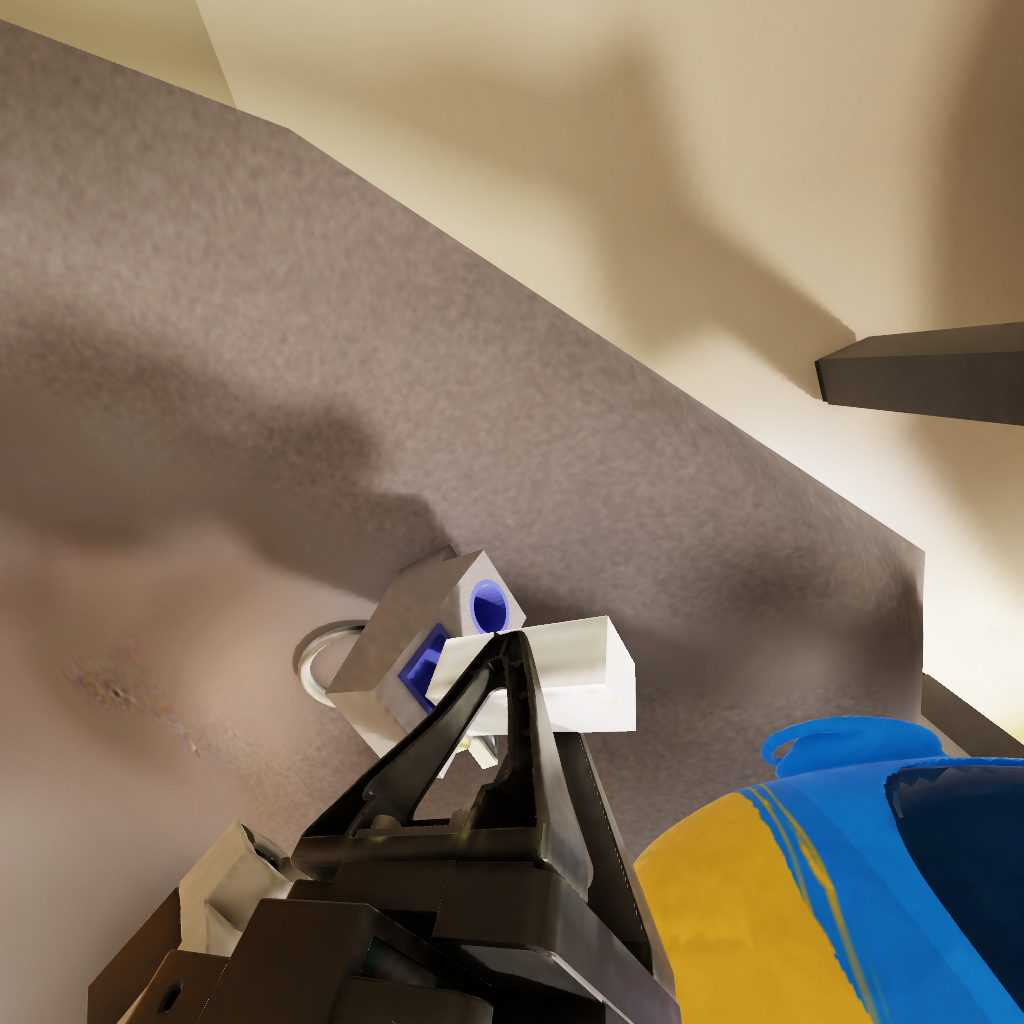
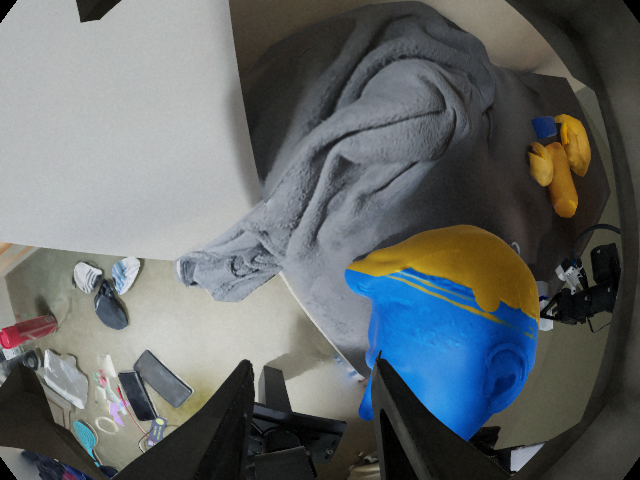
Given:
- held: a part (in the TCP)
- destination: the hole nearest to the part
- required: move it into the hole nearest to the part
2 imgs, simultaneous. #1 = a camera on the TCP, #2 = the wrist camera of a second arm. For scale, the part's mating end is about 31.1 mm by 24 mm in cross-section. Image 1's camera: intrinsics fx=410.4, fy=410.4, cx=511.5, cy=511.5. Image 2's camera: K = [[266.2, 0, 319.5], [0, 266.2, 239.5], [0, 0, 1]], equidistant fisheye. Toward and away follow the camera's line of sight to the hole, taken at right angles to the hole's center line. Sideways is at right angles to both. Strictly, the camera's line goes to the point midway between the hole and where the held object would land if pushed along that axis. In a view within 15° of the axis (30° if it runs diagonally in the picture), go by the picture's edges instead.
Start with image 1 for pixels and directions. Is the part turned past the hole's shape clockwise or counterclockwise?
counterclockwise
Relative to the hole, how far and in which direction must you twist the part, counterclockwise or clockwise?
Twist it 13° clockwise.
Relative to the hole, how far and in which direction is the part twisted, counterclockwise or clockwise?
It's twisted 13° counterclockwise.
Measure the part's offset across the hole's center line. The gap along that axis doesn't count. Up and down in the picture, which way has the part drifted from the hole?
Down
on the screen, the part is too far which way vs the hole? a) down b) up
a
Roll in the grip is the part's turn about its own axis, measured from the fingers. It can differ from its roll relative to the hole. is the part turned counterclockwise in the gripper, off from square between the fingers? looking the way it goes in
yes
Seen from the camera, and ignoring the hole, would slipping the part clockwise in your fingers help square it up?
Yes
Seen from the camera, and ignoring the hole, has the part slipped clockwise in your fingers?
No
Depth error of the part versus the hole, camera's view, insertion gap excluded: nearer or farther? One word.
nearer
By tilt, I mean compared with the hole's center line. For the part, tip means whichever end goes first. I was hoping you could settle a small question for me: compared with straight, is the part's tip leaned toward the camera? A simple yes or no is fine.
Yes
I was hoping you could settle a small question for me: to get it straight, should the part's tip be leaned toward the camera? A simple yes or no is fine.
No
